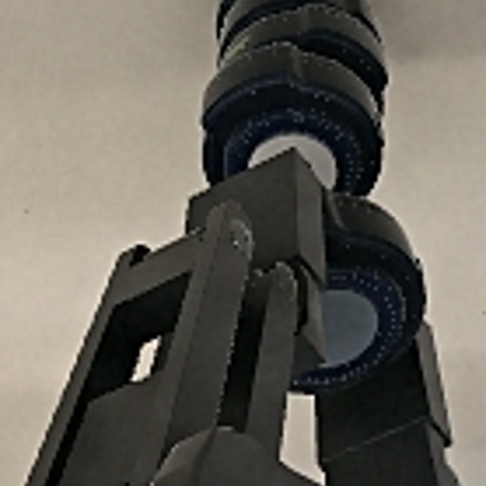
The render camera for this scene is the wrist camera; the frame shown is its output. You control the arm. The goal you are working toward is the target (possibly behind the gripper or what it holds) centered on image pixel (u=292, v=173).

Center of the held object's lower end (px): (312, 267)
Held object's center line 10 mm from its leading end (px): (323, 314)
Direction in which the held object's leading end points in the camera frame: [-0.17, -0.41, 0.90]
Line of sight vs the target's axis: 36°
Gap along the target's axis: 15 mm
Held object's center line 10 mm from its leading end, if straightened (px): (313, 316)
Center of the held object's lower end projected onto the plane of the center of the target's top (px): (309, 205)
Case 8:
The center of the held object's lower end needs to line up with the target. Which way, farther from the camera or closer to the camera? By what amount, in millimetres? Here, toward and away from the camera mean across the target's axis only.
6 mm closer
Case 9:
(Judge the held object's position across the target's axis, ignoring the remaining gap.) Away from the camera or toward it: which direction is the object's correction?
Toward the camera.
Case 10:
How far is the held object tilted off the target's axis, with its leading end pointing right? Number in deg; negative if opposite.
-8
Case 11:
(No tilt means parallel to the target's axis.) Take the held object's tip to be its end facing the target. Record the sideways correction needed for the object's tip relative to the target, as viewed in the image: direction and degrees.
Right, 8°
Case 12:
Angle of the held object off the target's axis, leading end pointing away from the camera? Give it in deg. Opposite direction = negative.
1
